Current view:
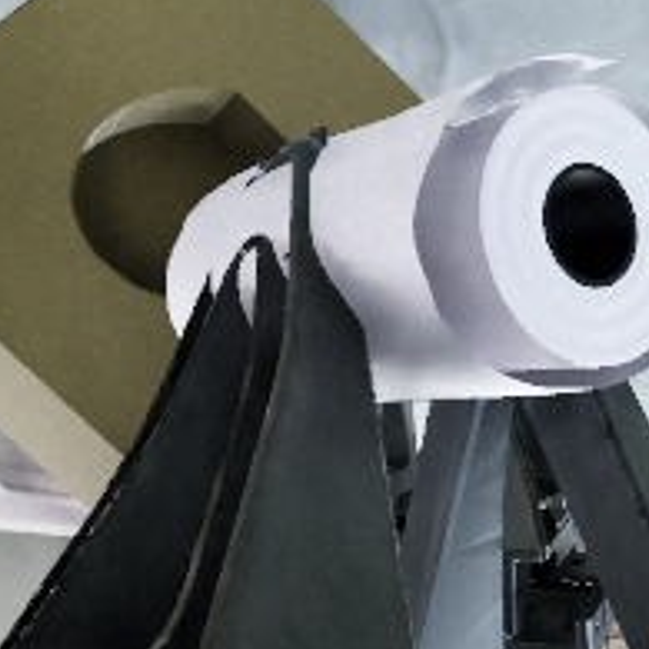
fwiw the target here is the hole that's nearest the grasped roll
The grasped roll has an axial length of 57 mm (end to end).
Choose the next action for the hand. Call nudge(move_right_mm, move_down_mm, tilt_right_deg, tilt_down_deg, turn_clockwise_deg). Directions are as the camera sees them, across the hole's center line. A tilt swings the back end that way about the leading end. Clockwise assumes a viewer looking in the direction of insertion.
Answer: nudge(-7.8, -18.8, -4, -9, 0)

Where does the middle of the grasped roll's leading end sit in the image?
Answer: [294, 283]

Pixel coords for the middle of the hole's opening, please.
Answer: [200, 195]

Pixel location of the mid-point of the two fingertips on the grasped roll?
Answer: [401, 206]

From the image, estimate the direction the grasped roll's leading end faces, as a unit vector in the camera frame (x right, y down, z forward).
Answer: [-0.50, 0.17, 0.85]

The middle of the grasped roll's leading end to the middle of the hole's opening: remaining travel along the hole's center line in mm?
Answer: 20 mm

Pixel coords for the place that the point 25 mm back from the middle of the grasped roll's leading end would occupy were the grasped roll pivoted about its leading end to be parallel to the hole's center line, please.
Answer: [379, 228]

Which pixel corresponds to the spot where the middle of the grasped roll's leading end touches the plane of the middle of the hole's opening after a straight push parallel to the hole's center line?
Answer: [242, 316]

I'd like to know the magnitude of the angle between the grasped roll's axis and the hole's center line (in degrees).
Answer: 9.8
